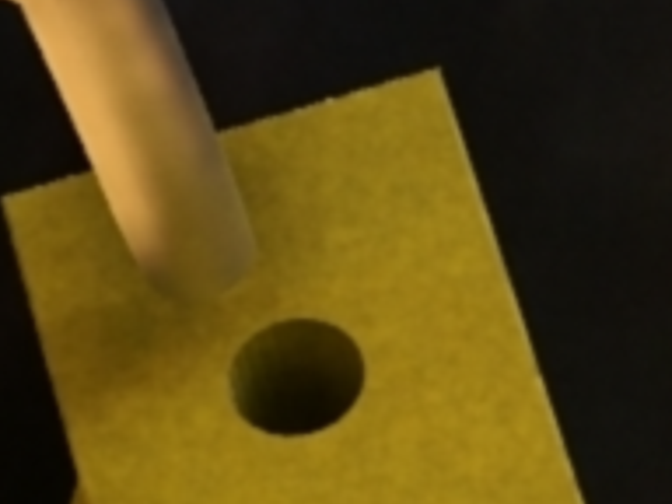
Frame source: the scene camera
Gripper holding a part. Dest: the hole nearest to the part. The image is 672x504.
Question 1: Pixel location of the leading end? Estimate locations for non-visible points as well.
(197, 253)

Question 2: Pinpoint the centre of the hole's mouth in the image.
(296, 377)

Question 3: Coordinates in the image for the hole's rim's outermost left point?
(229, 396)

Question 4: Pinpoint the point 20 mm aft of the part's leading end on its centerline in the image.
(132, 98)

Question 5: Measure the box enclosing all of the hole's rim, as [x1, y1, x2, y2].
[228, 318, 364, 436]

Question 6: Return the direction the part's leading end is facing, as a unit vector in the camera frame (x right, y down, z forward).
[0.22, 0.52, 0.83]

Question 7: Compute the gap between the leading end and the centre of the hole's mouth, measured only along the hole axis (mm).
7

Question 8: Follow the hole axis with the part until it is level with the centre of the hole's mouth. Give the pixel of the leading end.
(213, 306)

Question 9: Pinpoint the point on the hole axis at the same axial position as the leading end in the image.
(282, 325)

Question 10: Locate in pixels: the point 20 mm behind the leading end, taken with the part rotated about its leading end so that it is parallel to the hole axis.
(150, 92)

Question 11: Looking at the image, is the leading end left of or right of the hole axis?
left

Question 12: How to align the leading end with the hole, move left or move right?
right

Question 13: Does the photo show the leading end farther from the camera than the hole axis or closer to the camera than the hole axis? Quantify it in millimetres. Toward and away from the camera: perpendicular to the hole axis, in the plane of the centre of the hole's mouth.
7 mm farther

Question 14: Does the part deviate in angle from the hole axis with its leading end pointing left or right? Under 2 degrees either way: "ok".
right
